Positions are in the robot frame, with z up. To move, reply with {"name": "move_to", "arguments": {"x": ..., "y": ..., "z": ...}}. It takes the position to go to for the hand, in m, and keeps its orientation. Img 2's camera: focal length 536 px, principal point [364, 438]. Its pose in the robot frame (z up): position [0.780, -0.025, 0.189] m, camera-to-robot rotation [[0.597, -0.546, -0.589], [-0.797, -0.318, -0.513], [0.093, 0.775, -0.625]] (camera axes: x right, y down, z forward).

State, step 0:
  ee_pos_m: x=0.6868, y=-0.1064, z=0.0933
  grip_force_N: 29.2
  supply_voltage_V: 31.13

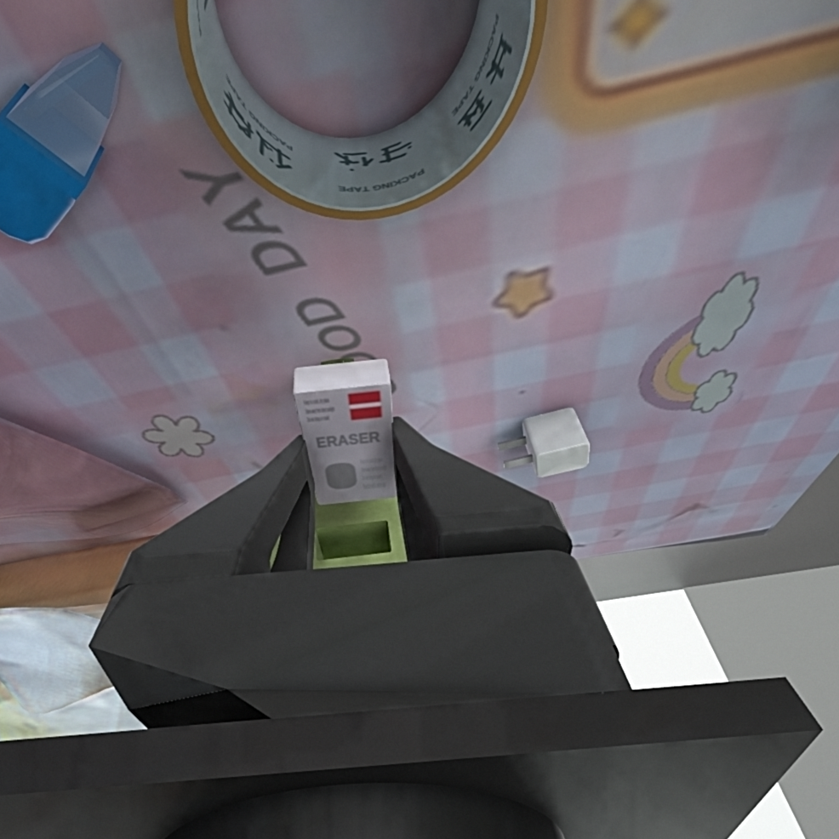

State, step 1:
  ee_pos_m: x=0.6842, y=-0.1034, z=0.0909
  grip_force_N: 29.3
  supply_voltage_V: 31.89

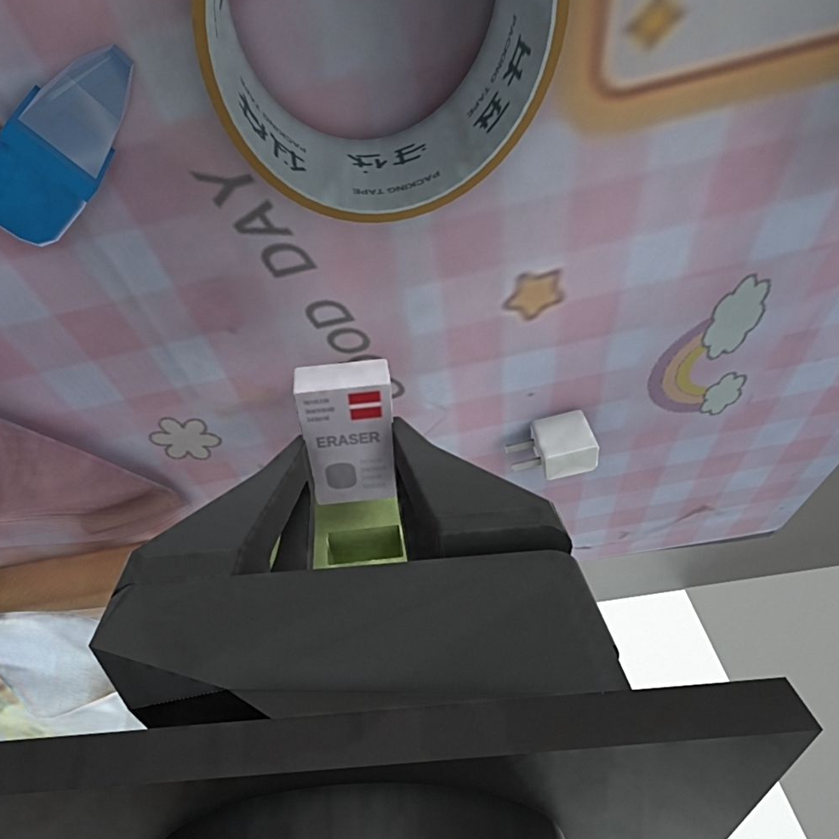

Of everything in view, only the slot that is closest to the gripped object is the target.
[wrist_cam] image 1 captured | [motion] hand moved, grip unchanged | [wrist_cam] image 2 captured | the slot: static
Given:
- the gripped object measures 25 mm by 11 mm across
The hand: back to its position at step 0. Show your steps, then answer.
Now at x=0.6842, y=-0.1034, z=0.0909
Move by x=0.0026, y=-0.0030, z=0.0024
x: 0.6842 + 0.0026 = 0.6868
y: -0.1034 - 0.0030 = -0.1064
z: 0.0909 + 0.0024 = 0.0933
Answer: {"name": "move_to", "arguments": {"x": 0.6868, "y": -0.1064, "z": 0.0933}}
